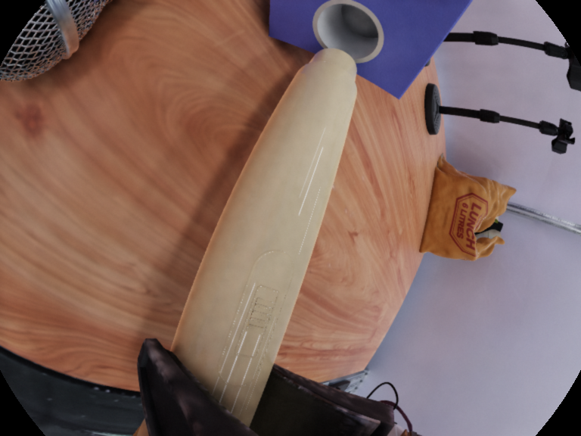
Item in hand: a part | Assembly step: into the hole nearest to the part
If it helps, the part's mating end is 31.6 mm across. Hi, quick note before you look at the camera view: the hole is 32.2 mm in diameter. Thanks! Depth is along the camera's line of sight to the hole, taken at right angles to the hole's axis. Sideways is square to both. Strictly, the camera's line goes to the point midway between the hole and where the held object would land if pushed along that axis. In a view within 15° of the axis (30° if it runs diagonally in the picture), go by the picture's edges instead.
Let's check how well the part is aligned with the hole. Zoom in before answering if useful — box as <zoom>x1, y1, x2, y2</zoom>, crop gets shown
<zoom>130, 0, 480, 350</zoom>
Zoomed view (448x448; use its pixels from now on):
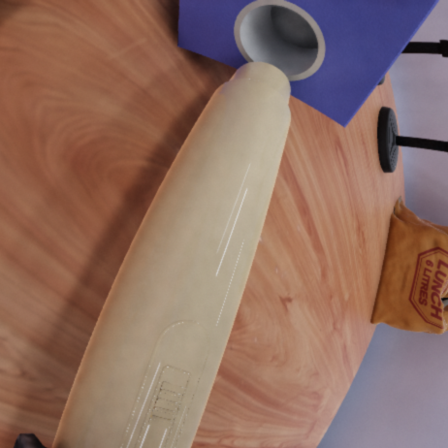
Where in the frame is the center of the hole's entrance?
(277, 41)
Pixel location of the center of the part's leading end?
(262, 84)
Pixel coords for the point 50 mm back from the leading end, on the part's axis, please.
(228, 163)
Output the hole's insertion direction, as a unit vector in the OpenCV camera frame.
[0.51, -0.83, 0.22]
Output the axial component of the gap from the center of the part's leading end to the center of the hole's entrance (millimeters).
3.5 mm
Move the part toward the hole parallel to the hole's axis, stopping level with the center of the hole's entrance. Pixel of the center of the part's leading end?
(265, 81)
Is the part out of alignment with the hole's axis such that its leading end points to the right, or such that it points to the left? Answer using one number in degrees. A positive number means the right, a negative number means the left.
-9.4
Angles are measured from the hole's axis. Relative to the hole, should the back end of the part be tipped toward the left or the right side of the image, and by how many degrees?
Toward the left side, 9.4 degrees
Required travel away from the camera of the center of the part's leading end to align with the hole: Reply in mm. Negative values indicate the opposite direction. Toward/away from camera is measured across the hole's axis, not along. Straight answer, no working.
-20.8
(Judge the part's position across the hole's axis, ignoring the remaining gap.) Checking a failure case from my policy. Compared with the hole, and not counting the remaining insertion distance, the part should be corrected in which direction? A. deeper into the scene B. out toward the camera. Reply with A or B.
B
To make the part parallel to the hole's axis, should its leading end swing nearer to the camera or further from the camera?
nearer
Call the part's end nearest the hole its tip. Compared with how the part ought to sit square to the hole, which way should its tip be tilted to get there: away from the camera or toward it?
Toward it
